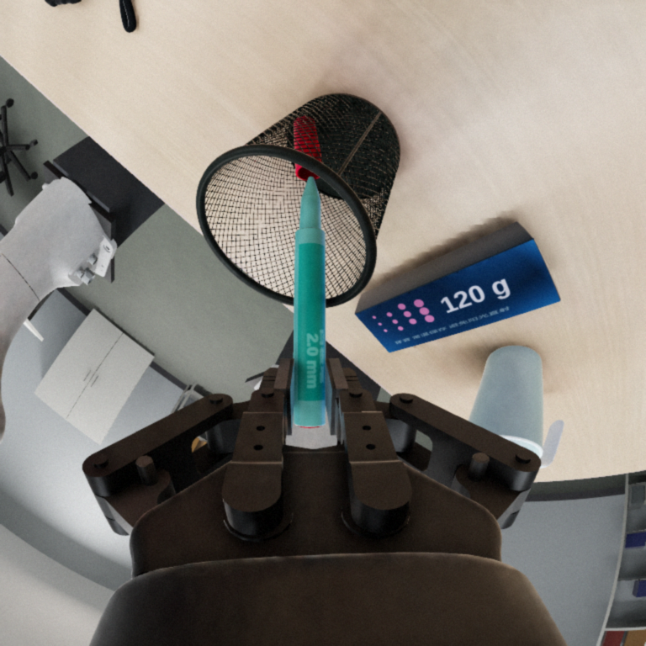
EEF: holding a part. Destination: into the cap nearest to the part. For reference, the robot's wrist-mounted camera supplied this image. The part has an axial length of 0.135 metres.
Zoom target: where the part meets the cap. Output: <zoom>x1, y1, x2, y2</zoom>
<zoom>270, 140, 370, 240</zoom>
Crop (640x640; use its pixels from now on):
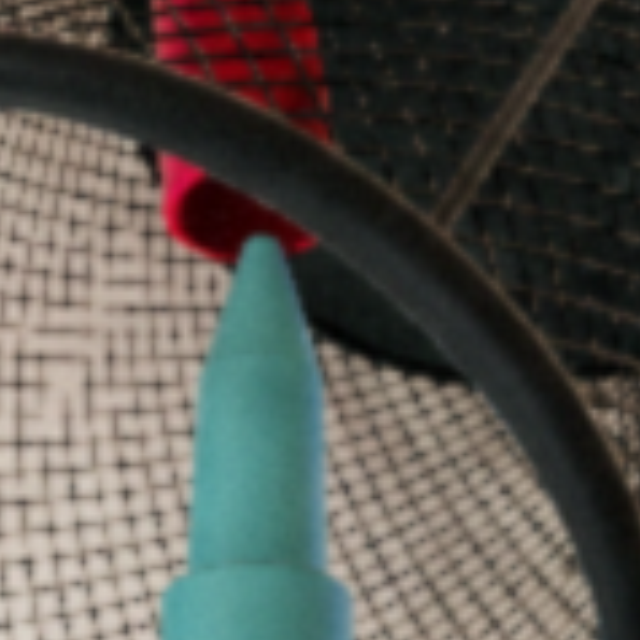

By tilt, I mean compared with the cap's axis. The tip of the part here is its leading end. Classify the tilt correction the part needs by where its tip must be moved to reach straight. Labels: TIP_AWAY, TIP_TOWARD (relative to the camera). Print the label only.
TIP_AWAY

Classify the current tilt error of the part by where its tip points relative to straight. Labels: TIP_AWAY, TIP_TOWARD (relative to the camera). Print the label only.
TIP_TOWARD

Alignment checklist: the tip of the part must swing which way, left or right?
left

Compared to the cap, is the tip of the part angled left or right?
Right.

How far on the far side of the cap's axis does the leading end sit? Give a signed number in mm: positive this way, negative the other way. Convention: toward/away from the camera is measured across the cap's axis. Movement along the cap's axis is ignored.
+0.4

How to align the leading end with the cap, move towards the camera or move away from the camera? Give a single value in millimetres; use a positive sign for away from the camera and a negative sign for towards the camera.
-0.4
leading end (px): (262, 241)
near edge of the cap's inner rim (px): (249, 162)
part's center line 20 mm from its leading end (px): (259, 435)
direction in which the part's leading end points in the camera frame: [0.00, -0.99, 0.10]
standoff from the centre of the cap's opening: 3.3 mm
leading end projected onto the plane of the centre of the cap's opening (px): (259, 213)
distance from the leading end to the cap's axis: 0.5 mm
